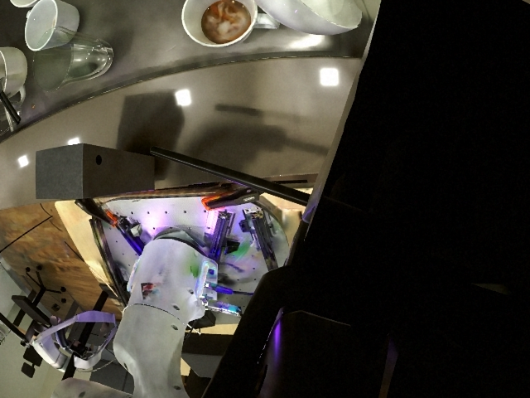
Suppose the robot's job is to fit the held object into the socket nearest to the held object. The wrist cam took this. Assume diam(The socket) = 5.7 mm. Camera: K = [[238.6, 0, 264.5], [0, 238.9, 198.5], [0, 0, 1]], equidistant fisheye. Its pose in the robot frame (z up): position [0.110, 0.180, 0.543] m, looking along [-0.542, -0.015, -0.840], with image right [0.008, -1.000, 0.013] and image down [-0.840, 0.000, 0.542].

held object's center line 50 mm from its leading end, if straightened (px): [245, 145]
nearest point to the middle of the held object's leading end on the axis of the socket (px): [146, 156]
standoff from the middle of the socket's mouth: 32 mm
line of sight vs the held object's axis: 52.9°

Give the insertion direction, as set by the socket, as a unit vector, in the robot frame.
[0.00, 1.00, 0.00]

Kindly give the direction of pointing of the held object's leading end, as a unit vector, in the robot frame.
[0.19, 0.94, -0.30]
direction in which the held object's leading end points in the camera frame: [-0.94, -0.32, 0.13]
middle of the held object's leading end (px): [151, 149]
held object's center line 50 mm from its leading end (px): [237, 176]
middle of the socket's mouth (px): [98, 160]

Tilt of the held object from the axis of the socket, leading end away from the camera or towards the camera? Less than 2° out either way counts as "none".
away

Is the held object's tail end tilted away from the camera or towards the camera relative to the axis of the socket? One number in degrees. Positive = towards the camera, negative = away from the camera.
12.6

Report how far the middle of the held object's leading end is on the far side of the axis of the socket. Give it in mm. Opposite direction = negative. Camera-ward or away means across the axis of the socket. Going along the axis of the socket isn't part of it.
7

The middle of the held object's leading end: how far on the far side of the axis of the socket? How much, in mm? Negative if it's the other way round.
7
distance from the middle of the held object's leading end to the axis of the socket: 8 mm
